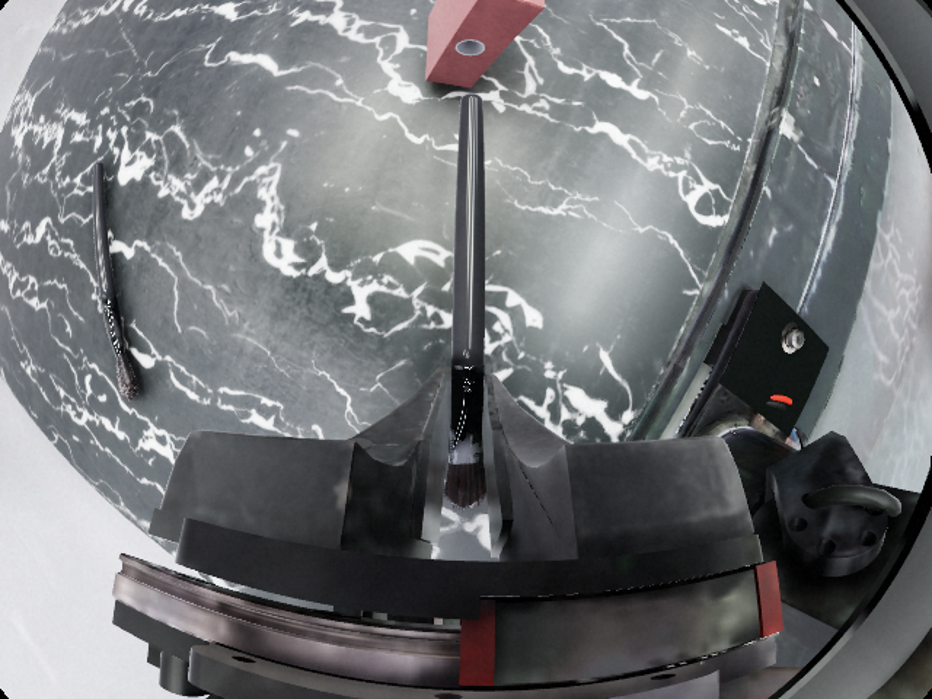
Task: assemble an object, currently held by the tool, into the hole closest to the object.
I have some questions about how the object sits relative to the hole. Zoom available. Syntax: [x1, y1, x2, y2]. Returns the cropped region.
[360, 0, 560, 200]
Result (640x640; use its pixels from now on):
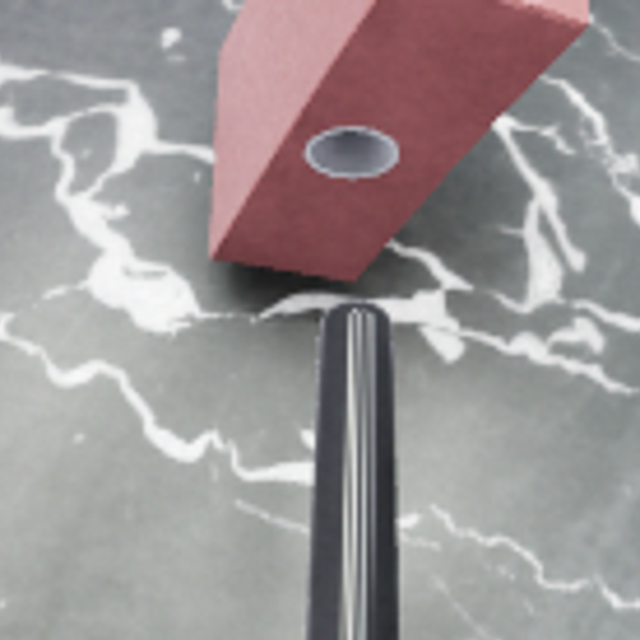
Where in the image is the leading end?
x=356, y=304
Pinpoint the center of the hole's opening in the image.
x=352, y=153
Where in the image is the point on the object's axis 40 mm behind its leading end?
x=354, y=601
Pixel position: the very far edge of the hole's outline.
x=352, y=174
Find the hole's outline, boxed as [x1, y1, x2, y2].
[311, 131, 392, 174]
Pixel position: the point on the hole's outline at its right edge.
x=393, y=153
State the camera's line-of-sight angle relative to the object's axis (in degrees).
61°
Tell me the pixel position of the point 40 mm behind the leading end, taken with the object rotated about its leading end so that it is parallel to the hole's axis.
x=355, y=600
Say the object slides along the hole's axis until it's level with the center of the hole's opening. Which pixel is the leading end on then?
x=357, y=133
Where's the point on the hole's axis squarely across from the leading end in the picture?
x=351, y=322
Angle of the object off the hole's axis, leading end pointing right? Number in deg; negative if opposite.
0
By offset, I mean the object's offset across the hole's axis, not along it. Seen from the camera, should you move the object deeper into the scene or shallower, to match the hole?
Deeper
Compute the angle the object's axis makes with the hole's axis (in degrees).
0°
